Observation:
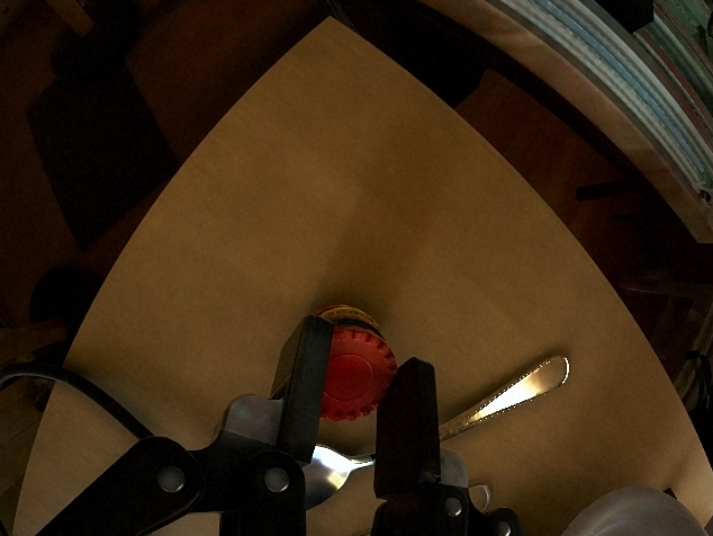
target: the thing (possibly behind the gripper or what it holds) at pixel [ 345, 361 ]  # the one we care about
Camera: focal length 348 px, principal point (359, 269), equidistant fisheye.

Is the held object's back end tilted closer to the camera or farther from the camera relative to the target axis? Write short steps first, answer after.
If it were straight, the held object would be seen about 21° from end-on
It's seen about 30° from end-on
Its back end leans 30 - 21 = 9° farther from the camera, so its leading end points closer to the camera
Answer: Farther
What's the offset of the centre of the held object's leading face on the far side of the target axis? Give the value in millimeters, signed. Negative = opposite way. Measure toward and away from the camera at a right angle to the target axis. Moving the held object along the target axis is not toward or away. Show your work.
Leading end at (344, 371), target at (345, 361)
Gap along the axis ≈ 14.3 mm
Pushed straight on, it lands at (339, 358)
Its miss has a component of 5.6 px closer to the camera
Scale that way ≈ 2.67 px/mm
Offset = 5.6 / 2.67 = 2.1 mm
Answer: -2.1
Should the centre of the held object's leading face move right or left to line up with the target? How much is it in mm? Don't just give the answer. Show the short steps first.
Leading end at (344, 371), target at (345, 361)
Gap along the axis ≈ 14.3 mm
Pushed straight on, it lands at (339, 358)
Its miss has a component of 4.9 px left
Scale that way ≈ 2.83 px/mm
Offset = 4.9 / 2.83 = 1.7 mm
Answer: 1.7 mm right
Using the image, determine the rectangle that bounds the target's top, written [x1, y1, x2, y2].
[300, 318, 390, 402]
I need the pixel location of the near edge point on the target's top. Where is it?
(330, 320)
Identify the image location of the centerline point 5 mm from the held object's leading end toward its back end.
(347, 379)
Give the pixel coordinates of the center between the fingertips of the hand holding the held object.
(359, 354)
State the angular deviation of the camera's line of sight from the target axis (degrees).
19
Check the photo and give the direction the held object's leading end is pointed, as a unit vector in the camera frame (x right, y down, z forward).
[-0.21, -0.21, 0.96]
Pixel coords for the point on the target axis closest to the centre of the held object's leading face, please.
(351, 375)
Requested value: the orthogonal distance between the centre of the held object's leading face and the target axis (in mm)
2.7
